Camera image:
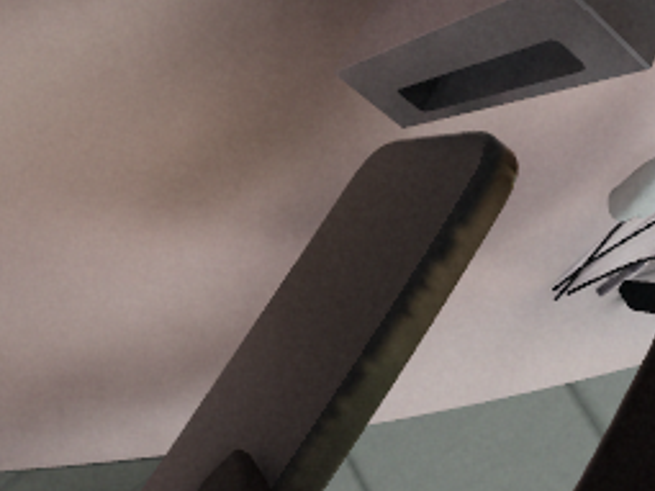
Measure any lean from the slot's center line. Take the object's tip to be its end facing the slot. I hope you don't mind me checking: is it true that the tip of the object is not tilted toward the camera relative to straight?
No
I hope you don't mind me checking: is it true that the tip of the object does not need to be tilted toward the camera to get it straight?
Yes
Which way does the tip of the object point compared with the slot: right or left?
Right
